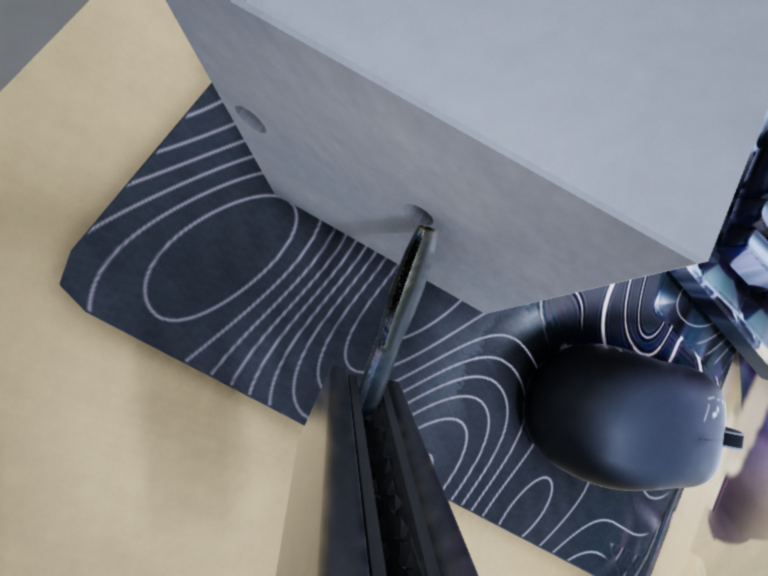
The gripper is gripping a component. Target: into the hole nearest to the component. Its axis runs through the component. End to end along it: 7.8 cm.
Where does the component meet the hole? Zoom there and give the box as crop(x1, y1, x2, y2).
crop(320, 180, 490, 350)
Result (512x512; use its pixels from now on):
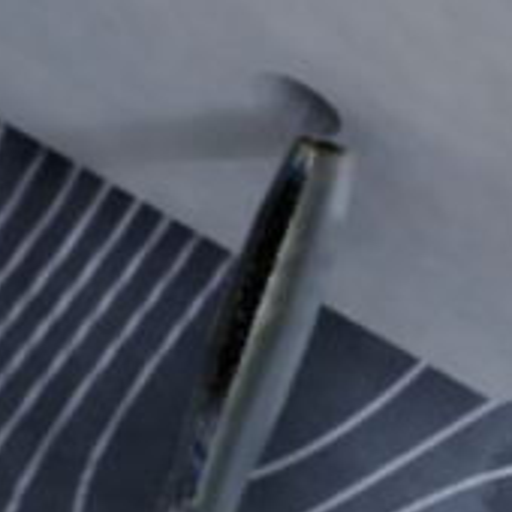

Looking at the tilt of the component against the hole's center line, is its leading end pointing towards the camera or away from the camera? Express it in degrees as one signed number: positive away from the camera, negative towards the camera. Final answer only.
-14

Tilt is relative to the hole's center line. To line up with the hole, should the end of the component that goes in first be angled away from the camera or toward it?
away

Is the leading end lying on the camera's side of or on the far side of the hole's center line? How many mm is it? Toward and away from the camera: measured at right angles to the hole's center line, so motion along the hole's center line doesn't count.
camera's side, 0.8 mm
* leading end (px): (326, 146)
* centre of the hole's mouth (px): (295, 104)
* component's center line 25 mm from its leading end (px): (211, 459)
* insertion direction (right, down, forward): [0.49, -0.85, 0.17]
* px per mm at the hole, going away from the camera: 5.4
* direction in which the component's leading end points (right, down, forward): [0.34, -0.94, -0.06]
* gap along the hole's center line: 2.0 mm
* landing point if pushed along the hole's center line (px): (339, 124)
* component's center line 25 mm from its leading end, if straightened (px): (158, 440)
